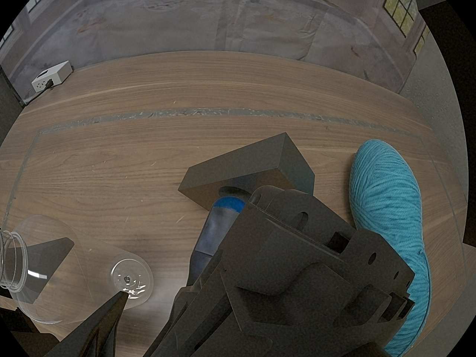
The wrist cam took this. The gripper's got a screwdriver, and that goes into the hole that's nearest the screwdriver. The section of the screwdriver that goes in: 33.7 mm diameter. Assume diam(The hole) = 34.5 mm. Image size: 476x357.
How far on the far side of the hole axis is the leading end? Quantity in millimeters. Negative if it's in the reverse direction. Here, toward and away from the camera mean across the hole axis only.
0
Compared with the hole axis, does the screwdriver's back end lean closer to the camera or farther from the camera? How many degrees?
0°
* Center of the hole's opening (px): (237, 197)
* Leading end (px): (236, 199)
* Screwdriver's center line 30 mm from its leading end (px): (224, 232)
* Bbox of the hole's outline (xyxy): [218, 186, 257, 207]
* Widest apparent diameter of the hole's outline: 41 px
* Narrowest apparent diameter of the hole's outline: 17 px
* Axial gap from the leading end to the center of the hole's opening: 2 mm
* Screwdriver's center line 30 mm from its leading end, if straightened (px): (225, 232)
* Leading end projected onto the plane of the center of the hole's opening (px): (237, 197)
